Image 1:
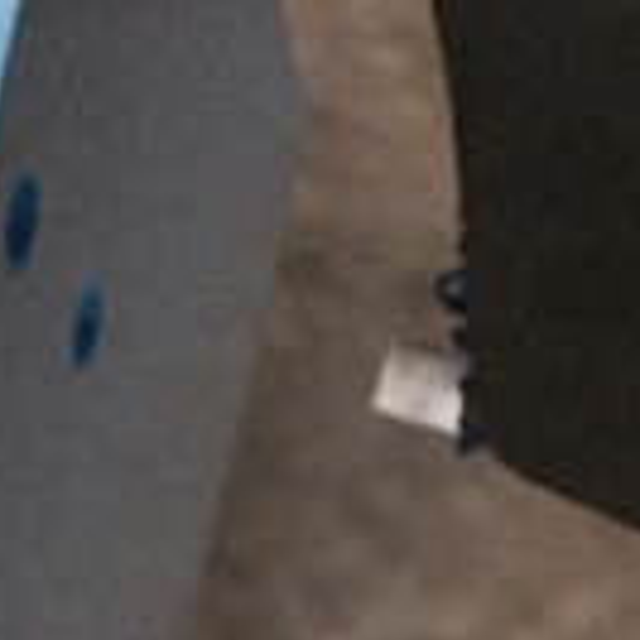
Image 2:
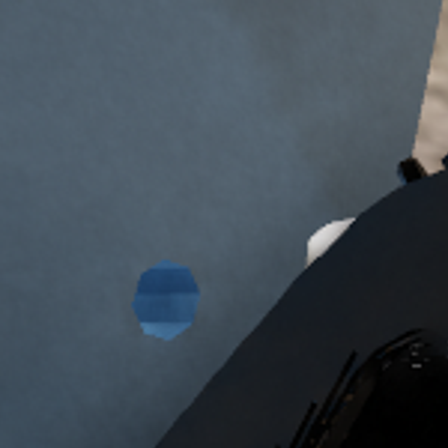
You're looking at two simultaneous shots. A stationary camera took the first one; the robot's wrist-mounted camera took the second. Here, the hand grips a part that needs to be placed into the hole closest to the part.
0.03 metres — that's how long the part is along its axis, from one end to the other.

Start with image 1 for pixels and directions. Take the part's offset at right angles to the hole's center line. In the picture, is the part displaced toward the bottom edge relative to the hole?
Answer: No
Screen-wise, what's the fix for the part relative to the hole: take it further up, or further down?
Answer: Take it further down on the screen.
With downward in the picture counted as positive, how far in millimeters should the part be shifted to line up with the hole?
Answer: +0.8 mm
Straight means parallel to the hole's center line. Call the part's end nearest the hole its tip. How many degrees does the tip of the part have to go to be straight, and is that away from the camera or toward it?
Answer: 7°, away from the camera
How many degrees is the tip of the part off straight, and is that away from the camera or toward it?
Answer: 7°, toward the camera
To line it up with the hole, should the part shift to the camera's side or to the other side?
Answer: the camera's side
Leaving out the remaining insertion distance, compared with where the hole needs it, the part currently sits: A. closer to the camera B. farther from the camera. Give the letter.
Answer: B
